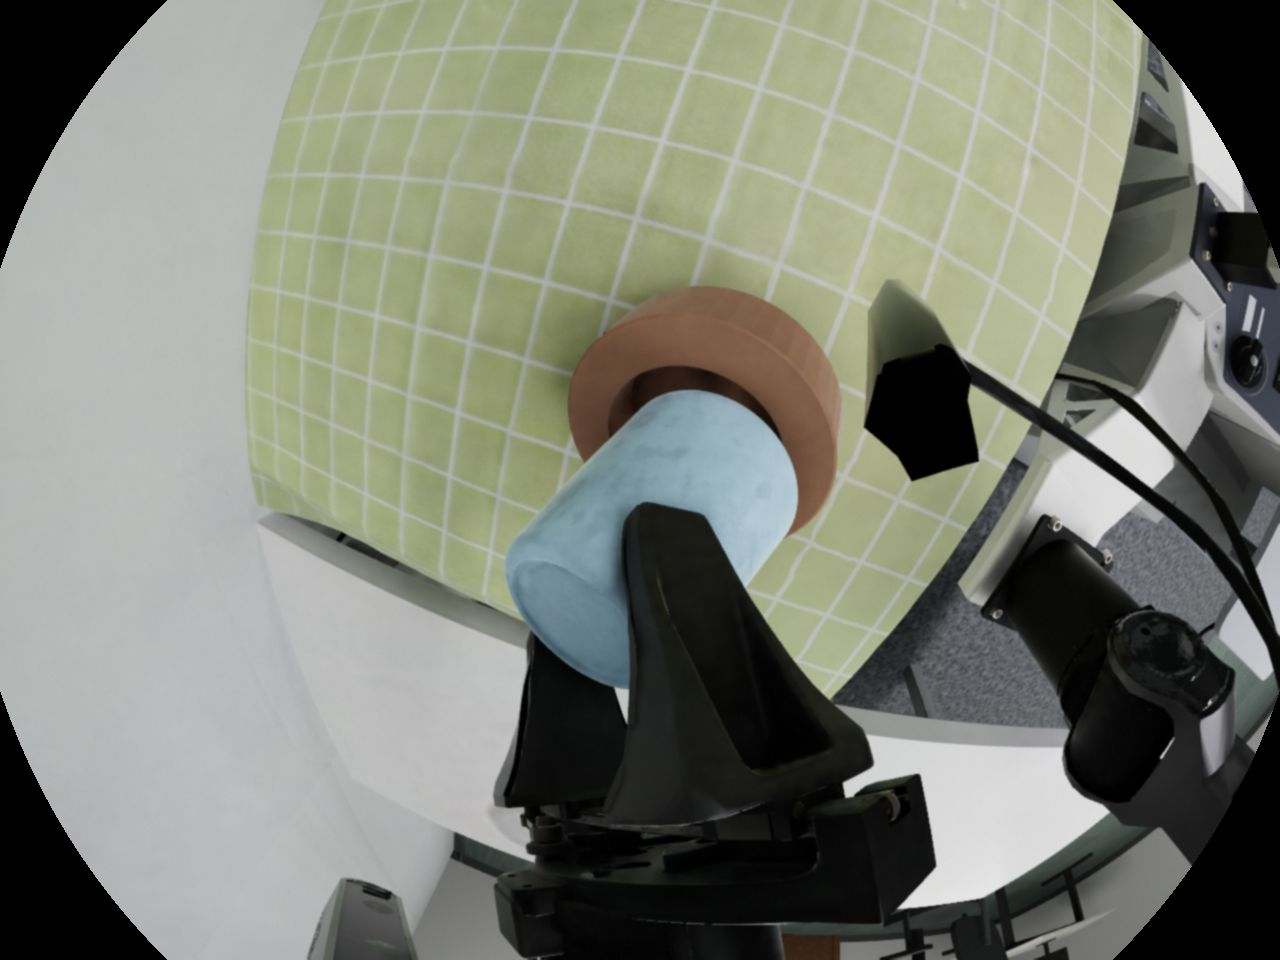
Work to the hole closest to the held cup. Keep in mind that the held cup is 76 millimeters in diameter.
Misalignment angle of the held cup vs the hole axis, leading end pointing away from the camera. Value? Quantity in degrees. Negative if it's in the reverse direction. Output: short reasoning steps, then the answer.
If it were straight, the held cup would be seen about 44° from end-on
It's seen about 40° from end-on
Its rear end leans 44 - 40 = 4° closer to the camera, so its leading end points farther from the camera
So: 4
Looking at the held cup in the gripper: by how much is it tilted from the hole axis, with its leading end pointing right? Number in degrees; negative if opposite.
10
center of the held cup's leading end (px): (704, 481)
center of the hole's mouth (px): (692, 450)
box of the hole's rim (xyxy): [608, 365, 784, 518]
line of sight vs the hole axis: 42 deg
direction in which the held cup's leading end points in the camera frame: [0.53, -0.48, 0.70]
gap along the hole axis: 13.8 mm
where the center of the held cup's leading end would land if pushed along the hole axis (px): (714, 460)
